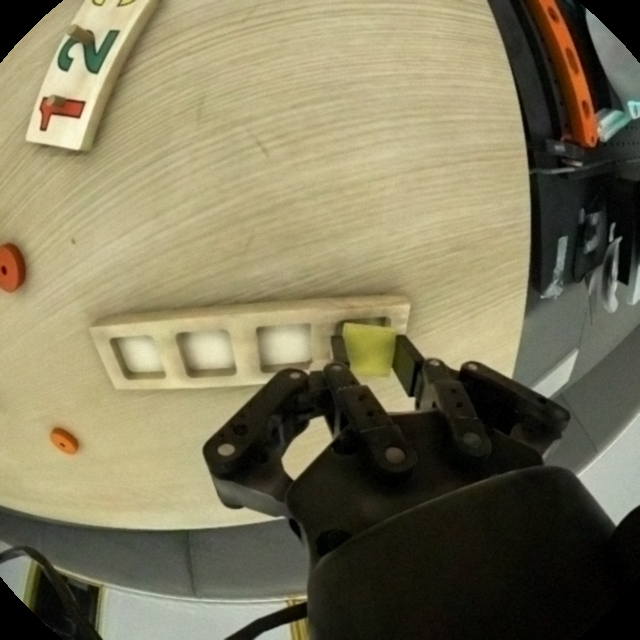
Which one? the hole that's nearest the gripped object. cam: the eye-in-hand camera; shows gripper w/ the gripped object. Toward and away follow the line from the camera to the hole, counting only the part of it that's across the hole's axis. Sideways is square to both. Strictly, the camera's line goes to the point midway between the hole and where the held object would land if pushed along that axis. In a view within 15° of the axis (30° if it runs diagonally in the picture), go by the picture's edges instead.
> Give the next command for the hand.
Tilt the gripped object's rear end 17.4 degrees farther from the camera, pivoting on its leading end. Roll it 8.5 degrees counterclockwise, as seen from its rear end. Move the gripped object 2.3 mm farther from the camera. Then push it straight in.

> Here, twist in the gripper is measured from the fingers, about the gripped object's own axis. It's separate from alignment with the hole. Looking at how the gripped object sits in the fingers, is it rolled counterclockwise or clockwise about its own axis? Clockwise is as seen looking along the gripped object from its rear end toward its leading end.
clockwise

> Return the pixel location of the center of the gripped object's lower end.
(365, 347)

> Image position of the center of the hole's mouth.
(363, 342)

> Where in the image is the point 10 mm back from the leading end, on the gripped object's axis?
(368, 353)

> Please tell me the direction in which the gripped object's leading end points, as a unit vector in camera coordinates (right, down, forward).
[-0.05, -0.22, 0.97]

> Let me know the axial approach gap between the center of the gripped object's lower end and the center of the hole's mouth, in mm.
8.6 mm

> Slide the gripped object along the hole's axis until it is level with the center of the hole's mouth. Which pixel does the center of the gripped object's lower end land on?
(361, 340)

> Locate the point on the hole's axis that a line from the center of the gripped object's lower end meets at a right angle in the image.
(367, 349)

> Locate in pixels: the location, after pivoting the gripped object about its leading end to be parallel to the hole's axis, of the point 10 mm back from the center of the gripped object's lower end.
(370, 357)
